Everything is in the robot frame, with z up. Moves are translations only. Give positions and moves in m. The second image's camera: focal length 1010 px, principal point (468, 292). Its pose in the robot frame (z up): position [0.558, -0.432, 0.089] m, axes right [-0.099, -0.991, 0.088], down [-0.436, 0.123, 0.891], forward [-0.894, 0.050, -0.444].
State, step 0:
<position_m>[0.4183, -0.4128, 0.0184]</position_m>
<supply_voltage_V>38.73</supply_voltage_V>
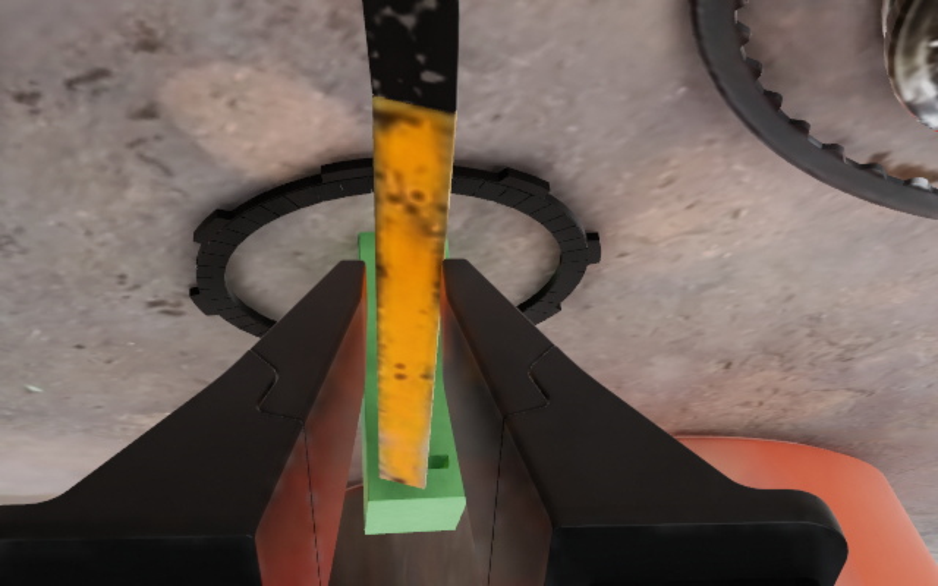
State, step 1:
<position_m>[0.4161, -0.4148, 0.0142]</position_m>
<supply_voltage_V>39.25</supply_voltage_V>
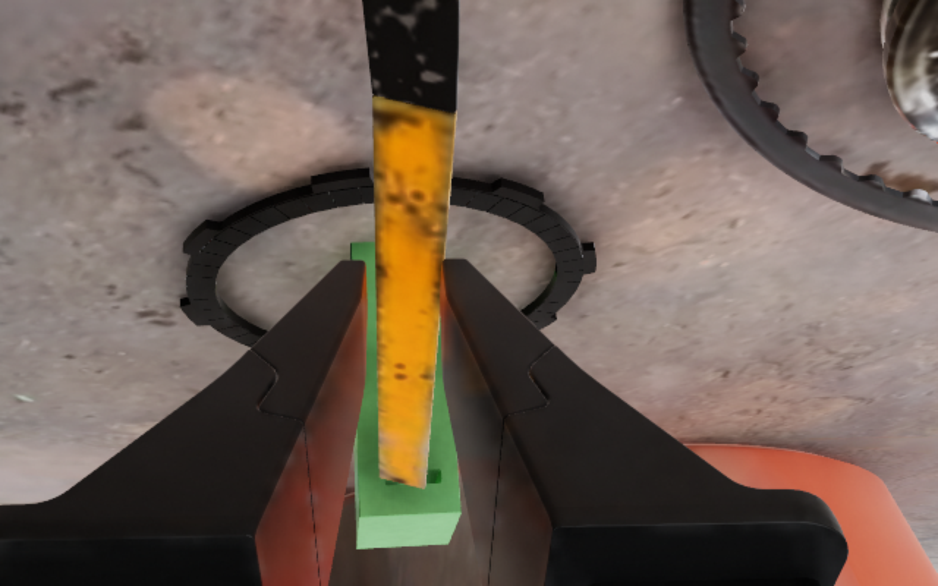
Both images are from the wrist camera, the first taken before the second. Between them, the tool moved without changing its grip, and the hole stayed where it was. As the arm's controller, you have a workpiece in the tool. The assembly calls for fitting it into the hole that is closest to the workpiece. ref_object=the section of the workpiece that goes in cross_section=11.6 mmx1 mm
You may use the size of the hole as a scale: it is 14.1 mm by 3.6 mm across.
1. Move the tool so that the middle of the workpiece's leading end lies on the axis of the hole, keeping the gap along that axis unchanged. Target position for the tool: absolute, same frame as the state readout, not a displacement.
[0.4154, -0.4179, 0.0114]
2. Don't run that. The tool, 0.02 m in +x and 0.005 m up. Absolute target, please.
[0.4361, -0.4148, 0.0192]
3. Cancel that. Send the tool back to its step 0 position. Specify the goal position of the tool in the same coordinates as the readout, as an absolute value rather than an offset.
[0.4183, -0.4128, 0.0184]
